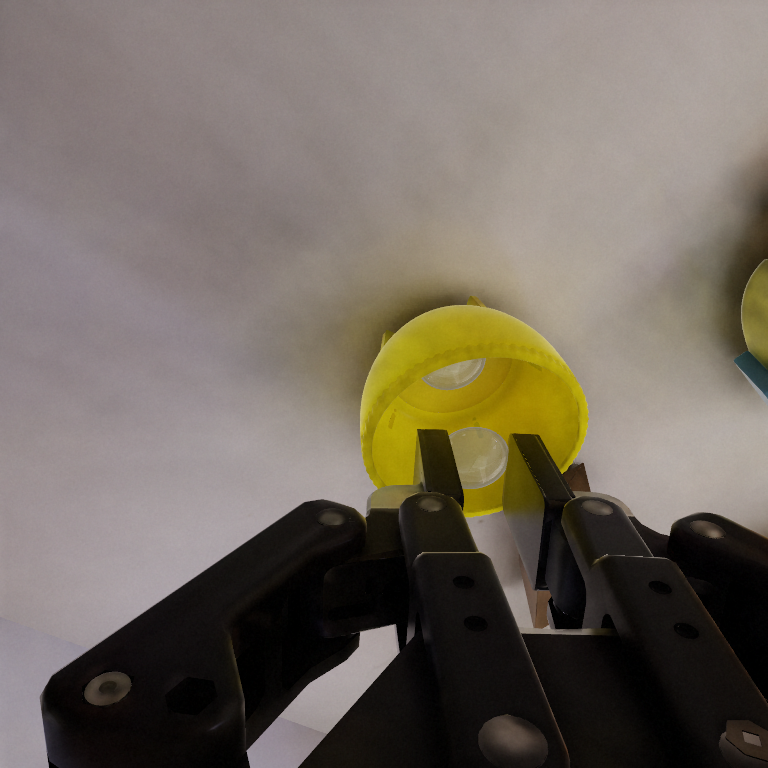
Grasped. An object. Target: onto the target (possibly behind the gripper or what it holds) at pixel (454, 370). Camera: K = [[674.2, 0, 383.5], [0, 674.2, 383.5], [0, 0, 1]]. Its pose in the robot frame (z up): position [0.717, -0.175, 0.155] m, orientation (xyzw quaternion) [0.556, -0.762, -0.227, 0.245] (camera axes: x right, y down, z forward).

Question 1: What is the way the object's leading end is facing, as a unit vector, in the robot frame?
[-0.01, -0.11, -0.99]
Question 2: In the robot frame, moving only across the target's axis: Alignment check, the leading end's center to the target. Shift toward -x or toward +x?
+x
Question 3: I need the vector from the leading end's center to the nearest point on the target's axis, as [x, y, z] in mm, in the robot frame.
[8.2, -2.2, 0.0]
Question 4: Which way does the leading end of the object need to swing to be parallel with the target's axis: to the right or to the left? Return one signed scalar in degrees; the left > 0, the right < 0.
+6
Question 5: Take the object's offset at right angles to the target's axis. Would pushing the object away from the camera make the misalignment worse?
Yes
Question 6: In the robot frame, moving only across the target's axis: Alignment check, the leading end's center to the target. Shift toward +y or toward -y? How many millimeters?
-y, 2 mm
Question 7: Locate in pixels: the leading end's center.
(470, 451)
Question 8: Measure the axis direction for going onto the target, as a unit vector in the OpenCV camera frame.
[-0.12, -0.62, 0.78]
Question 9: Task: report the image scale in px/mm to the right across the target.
3.6
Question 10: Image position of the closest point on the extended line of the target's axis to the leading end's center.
(473, 426)
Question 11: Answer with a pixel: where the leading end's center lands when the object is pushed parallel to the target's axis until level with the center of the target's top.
(452, 394)
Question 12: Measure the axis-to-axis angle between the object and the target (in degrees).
6°
